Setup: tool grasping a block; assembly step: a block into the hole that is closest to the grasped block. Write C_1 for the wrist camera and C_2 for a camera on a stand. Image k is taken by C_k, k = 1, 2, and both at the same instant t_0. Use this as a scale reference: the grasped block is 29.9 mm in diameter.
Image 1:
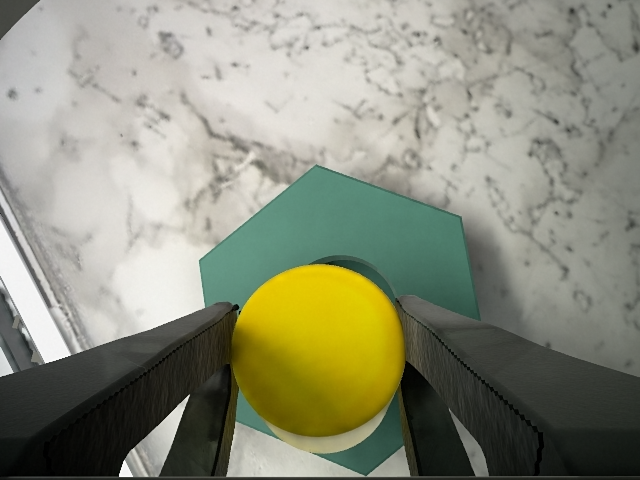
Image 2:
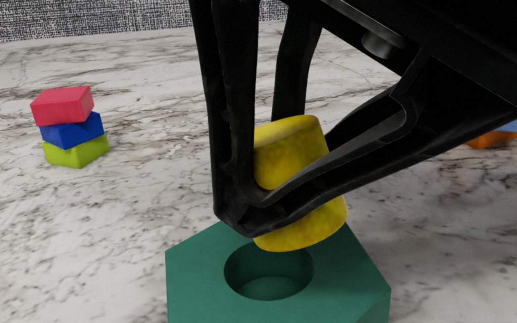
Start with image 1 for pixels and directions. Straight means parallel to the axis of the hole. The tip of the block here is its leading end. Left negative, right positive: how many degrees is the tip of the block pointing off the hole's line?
-3°

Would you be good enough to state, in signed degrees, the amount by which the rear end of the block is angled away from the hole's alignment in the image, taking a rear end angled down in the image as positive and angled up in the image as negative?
-20°

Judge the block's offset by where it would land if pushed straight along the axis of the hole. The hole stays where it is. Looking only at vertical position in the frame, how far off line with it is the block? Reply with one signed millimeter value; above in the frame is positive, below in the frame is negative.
-13.5 mm

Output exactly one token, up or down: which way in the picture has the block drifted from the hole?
down

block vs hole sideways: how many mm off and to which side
2.7 mm, left

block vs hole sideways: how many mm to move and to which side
2.7 mm, right
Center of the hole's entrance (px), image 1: (340, 315)
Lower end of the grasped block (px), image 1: (322, 381)
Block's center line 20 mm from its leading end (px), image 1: (320, 358)
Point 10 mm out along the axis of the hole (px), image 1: (338, 316)
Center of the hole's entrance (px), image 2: (269, 267)
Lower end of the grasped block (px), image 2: (301, 226)
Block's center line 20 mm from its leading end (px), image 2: (279, 166)
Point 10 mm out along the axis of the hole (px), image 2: (267, 244)
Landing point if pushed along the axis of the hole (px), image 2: (302, 282)
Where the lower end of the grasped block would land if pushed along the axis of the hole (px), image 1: (330, 368)

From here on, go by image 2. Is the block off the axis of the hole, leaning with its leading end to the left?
No
